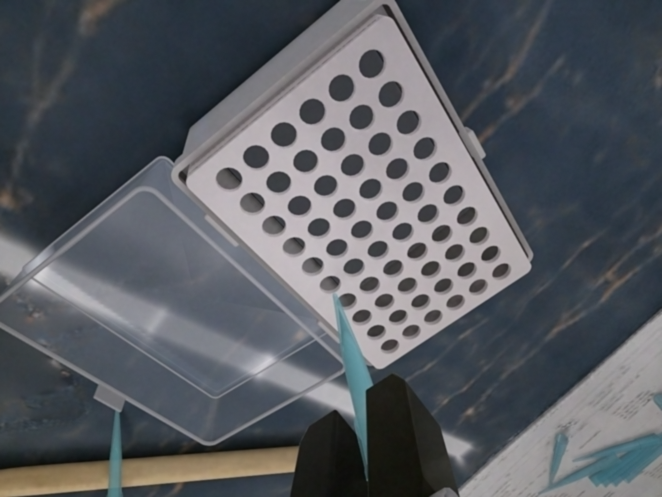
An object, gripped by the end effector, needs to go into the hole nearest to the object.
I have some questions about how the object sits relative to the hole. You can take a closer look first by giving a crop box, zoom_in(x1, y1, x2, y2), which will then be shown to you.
zoom_in(290, 260, 410, 380)
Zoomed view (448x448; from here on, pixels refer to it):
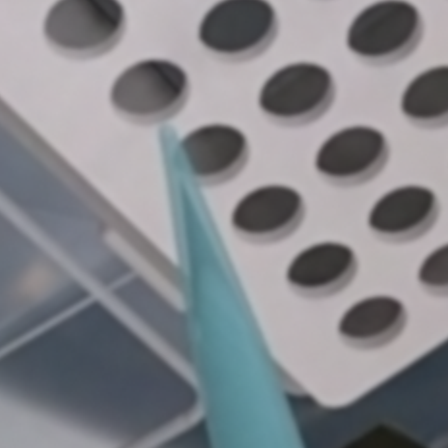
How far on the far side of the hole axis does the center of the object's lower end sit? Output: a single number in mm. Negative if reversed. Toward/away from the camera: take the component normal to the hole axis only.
1.8
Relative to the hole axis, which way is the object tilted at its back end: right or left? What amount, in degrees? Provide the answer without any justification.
1 degree left
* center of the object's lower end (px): (166, 130)
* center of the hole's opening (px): (150, 93)
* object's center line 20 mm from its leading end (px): (206, 270)
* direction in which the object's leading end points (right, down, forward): [-0.16, -0.51, 0.85]
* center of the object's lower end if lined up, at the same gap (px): (158, 116)
